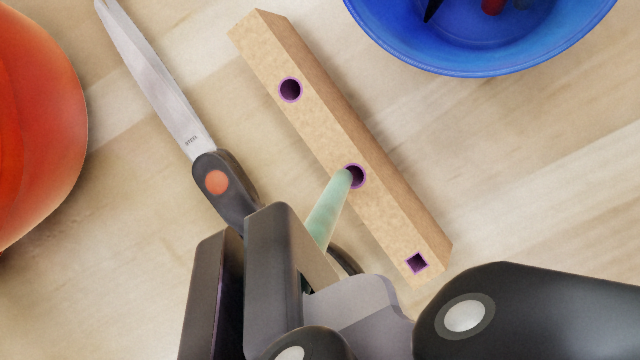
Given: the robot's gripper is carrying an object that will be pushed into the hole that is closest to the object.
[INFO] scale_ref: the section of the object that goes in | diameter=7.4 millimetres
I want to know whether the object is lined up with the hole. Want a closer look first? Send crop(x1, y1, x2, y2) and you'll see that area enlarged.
crop(290, 140, 390, 240)
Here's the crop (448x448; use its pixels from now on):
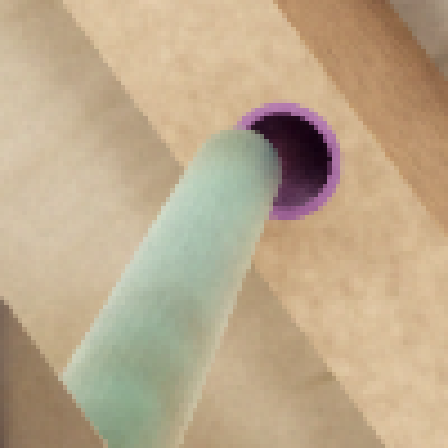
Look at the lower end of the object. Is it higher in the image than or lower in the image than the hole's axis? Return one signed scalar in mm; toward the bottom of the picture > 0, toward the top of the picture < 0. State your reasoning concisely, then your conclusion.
Leading end at x=238, y=169, hole at x=283, y=160
Gap along the axis ≈ 1.0 mm
Pushed straight in, it lands at x=241, y=167
Its miss has a component of 8.1 px toward the bottom of the picture
Scale that way ≈ 11.87 px/mm
Offset = 8.1 / 11.87 = 0.7 mm
Answer: +0.7
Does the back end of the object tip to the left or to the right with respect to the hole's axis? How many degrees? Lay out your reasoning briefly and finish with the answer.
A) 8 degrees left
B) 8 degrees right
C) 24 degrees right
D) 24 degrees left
Leading end at x=238, y=169
50 mm back along its center line: x=182, y=279
If it were straight, that would be at x=74, y=278
The difference has a component of 106.6 px to the right
At about 14.52 px/mm, that's 106.6 / 14.52 = 7.3 mm
Its back end leans asin(7.3 / 50) = 8° that way, so its leading end points to the left
Answer: B
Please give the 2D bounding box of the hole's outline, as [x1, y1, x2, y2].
[236, 113, 330, 208]
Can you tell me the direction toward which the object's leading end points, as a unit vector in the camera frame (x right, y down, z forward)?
[0.11, -0.15, 0.98]
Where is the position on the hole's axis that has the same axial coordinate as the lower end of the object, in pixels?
x=280, y=162
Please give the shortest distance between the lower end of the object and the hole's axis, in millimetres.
3.7
